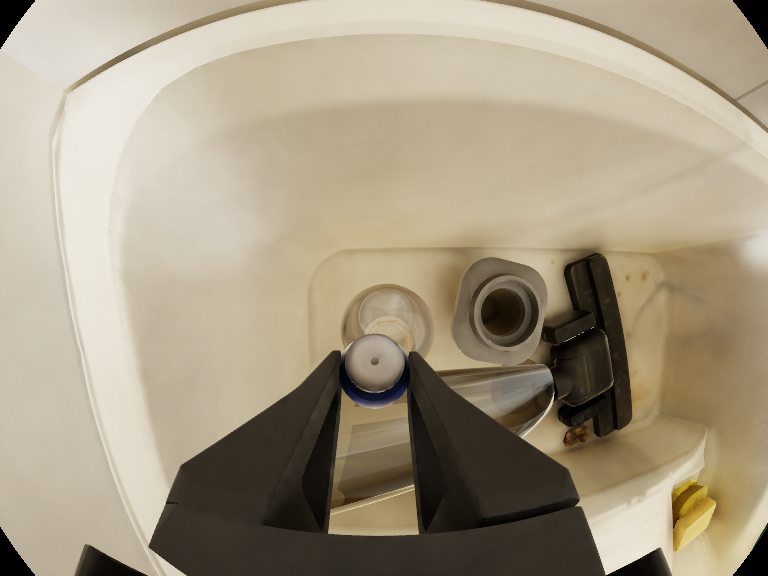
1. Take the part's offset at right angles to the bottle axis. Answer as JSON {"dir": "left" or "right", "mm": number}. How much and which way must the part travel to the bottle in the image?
{"dir": "right", "mm": 5.7}
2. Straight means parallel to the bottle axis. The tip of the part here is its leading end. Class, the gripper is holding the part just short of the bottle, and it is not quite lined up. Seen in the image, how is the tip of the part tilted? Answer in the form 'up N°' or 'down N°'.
down 23°
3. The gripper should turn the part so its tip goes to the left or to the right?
So the tip goes to the right.
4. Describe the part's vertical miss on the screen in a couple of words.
Too far down
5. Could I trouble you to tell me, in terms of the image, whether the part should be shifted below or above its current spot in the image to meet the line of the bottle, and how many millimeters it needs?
Above, 9.8 mm
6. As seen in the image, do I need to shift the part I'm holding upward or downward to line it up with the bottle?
upward
